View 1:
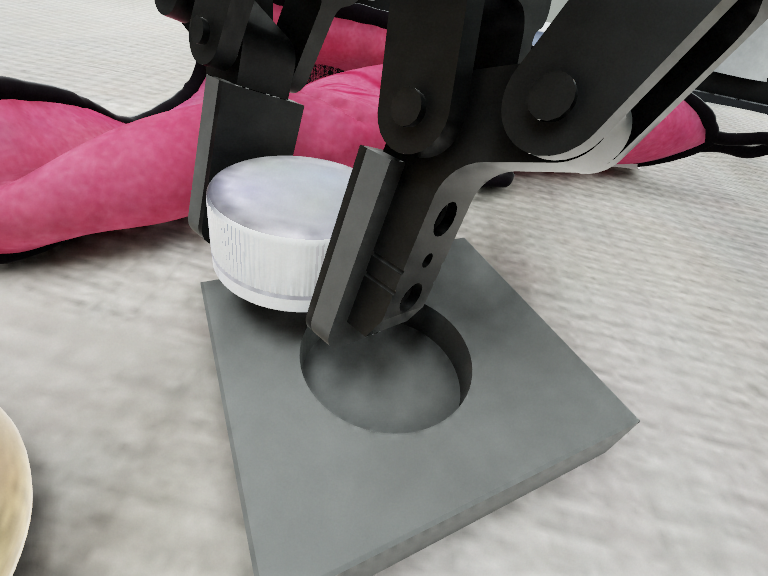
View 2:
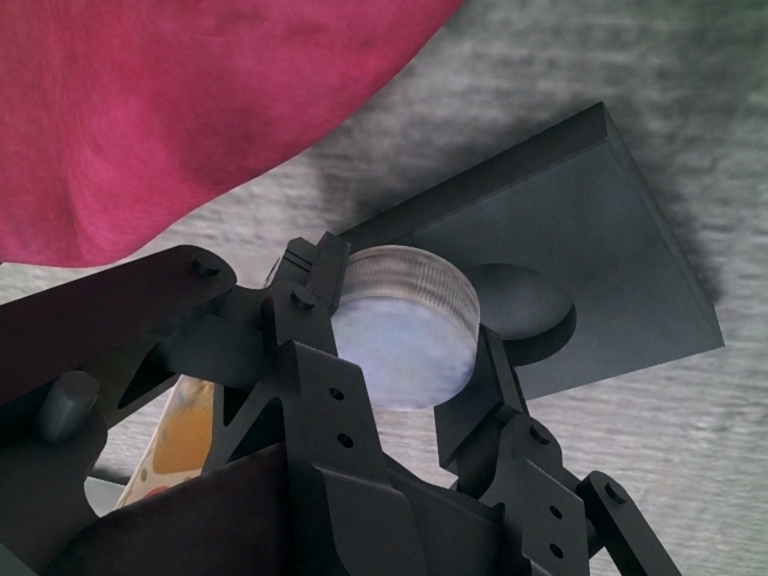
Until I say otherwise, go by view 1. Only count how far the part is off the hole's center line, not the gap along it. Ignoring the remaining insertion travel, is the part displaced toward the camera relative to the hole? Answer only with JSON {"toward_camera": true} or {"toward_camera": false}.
{"toward_camera": false}
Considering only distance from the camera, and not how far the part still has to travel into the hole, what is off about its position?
It is too far from the camera
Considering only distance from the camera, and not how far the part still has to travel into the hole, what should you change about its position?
Move it closer to the camera
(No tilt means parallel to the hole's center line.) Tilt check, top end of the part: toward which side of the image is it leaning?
Right
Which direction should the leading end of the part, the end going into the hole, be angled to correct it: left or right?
right
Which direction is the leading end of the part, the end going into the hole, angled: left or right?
left
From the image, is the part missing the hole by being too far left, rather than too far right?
Yes
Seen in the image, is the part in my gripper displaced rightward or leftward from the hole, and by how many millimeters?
Leftward, 22.7 mm
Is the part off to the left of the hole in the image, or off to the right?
It's off to the left.
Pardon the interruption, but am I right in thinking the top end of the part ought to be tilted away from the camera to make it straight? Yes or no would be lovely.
No
